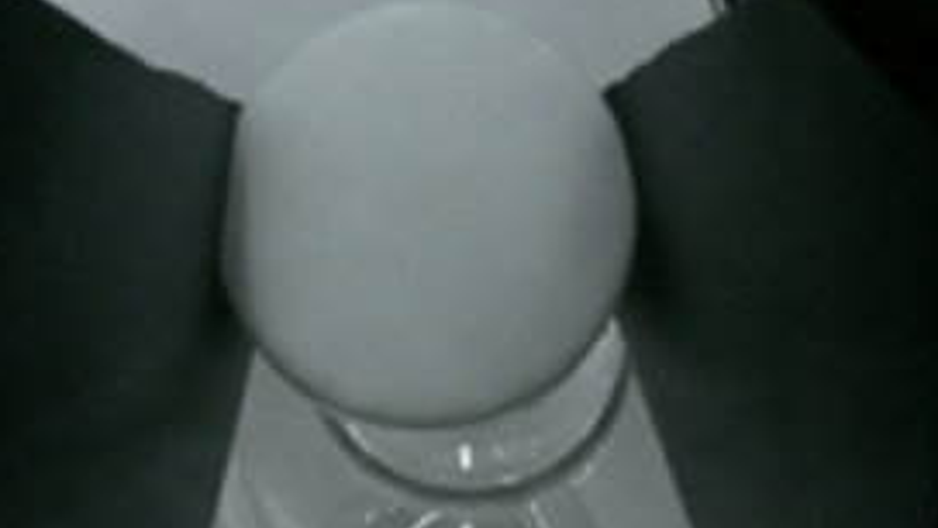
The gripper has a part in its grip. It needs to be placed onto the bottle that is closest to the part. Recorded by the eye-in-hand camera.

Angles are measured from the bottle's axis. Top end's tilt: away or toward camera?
toward
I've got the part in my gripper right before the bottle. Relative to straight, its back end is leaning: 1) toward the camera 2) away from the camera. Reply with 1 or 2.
1
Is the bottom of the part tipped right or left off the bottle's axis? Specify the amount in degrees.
1.1° left
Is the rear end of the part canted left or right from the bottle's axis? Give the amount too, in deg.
1.1° right
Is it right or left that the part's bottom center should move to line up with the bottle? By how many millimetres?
3.5 mm right
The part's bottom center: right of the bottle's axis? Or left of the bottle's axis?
Left
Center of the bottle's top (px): (462, 264)
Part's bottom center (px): (426, 220)
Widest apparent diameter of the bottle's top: 318 px
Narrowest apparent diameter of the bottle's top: 310 px
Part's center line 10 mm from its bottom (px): (424, 190)
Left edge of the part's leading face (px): (234, 234)
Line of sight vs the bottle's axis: 24.1°
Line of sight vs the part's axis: 14.9°
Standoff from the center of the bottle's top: 10.7 mm
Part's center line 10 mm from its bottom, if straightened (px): (420, 169)
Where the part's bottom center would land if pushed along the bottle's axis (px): (431, 265)
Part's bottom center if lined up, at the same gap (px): (460, 218)
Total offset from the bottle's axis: 3.5 mm
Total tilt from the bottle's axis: 12.0°
